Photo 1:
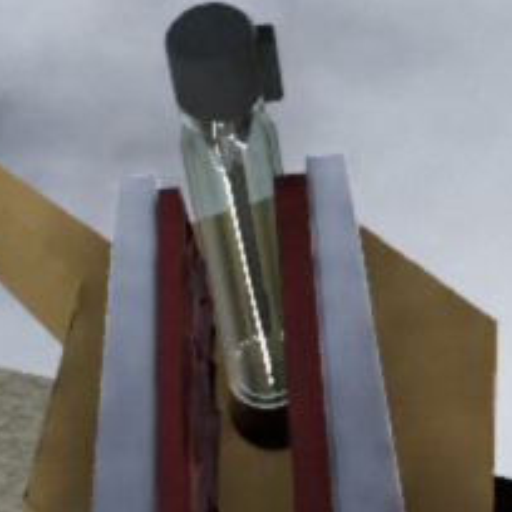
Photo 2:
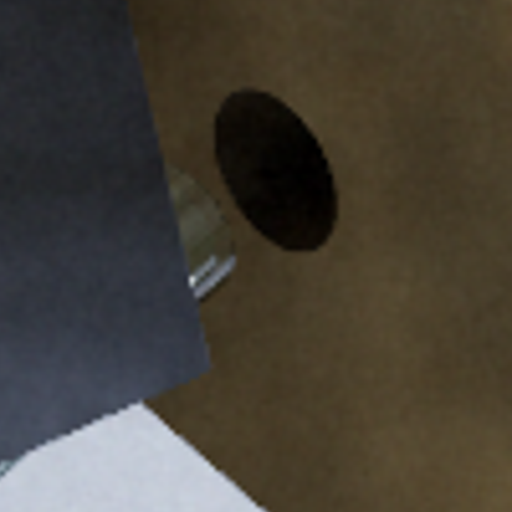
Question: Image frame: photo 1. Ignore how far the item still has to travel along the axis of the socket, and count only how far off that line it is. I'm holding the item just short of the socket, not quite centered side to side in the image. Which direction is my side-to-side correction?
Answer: Rightward.
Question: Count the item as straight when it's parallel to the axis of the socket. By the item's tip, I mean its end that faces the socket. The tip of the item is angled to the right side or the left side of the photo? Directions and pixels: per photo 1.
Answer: It is angled to the right side.
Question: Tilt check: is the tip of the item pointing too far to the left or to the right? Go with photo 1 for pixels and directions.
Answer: right
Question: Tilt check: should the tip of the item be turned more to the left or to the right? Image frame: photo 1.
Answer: left
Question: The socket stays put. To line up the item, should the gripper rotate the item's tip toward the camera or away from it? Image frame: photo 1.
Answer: Rotate the tip 6.8° away from the camera.
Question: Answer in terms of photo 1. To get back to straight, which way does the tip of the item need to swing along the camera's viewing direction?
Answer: Away from the camera
